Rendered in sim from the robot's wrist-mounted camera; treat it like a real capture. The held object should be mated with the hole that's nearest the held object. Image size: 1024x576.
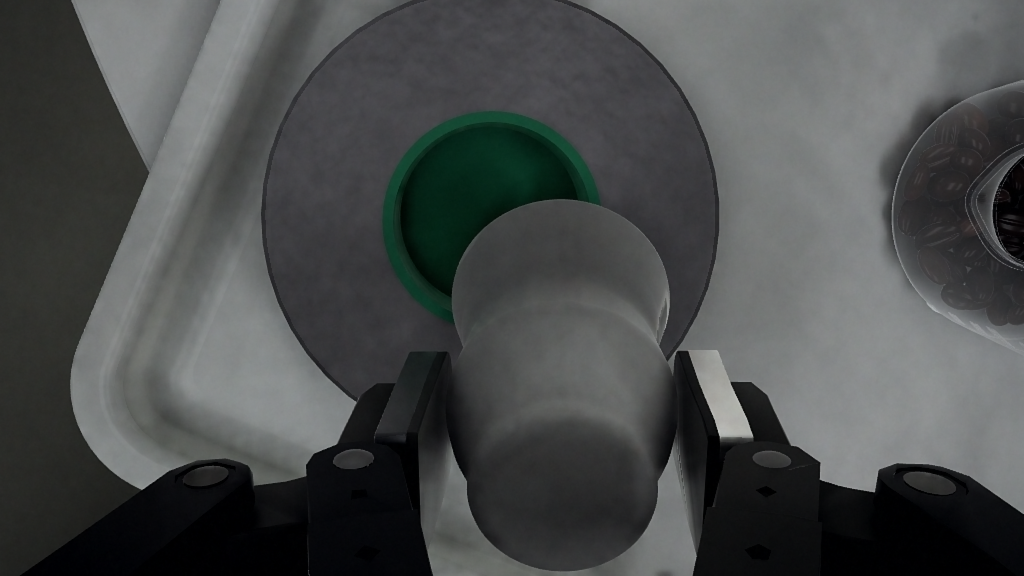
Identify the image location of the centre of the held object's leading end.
(560, 300)
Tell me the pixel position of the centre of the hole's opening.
(492, 222)
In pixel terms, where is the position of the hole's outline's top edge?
(492, 121)
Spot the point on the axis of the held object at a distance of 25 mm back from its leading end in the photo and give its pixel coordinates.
(560, 357)
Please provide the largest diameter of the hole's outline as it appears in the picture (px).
199
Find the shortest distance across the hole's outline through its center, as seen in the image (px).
197
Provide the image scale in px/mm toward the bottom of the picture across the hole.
4.3
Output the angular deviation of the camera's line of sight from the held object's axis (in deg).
25
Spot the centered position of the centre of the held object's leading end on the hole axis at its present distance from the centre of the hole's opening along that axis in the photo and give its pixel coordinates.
(495, 229)
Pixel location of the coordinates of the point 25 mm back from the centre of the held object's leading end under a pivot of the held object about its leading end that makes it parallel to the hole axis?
(572, 318)
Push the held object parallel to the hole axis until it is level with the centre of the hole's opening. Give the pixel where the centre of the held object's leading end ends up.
(549, 286)
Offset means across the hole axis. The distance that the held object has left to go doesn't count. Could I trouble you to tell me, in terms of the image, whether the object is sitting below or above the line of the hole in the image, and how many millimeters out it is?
Below, 14.9 mm
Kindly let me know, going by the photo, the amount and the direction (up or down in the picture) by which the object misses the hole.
Down, 14.9 mm
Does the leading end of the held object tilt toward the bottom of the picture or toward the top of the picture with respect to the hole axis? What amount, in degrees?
17 deg up
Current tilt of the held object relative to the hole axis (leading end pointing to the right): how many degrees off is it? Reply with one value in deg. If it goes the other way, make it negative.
+5
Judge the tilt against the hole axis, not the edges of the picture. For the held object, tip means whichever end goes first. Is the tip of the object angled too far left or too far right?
Too far right
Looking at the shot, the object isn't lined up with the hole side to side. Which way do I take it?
Left
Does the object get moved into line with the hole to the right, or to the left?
left
